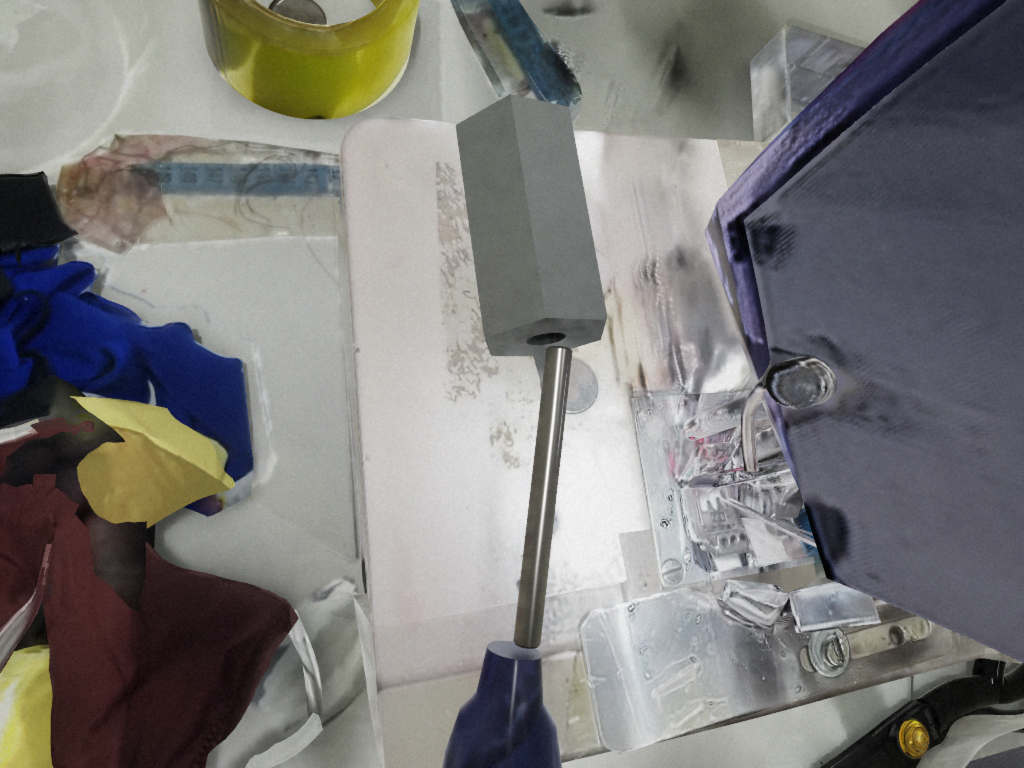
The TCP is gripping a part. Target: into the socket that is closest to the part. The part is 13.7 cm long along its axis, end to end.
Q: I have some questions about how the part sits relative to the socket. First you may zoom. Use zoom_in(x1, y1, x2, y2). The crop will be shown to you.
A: zoom_in(440, 210, 710, 480)
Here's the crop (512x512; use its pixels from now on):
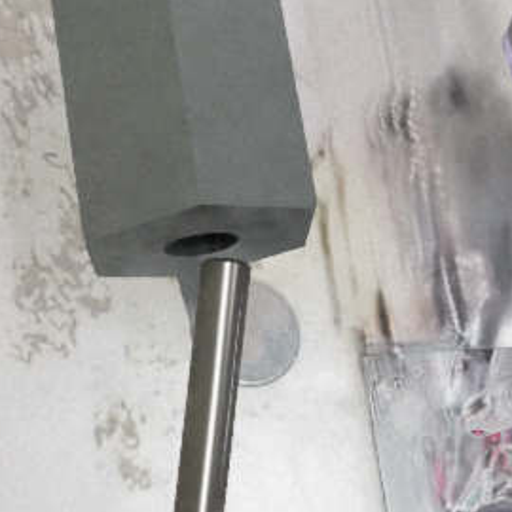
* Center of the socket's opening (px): (201, 244)
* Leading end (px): (226, 261)
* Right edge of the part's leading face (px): (252, 263)
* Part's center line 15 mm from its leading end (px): (210, 419)
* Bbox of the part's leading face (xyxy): [201, 256, 251, 265]
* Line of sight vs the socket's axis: 74°
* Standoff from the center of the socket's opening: 2.8 mm
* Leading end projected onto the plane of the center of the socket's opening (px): (222, 232)
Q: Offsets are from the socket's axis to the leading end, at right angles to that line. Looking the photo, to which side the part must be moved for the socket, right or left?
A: Left
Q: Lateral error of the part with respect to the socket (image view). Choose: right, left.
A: Right
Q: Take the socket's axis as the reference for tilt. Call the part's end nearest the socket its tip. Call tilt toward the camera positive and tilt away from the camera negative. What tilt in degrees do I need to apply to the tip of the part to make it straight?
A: -7°
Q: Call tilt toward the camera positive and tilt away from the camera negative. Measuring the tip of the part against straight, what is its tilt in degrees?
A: +7°
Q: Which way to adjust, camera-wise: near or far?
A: Far.
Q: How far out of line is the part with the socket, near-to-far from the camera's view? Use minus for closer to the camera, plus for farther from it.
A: -2.8 mm
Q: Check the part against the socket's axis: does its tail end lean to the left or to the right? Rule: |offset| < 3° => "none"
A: Left
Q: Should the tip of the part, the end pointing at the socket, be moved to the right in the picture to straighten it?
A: No
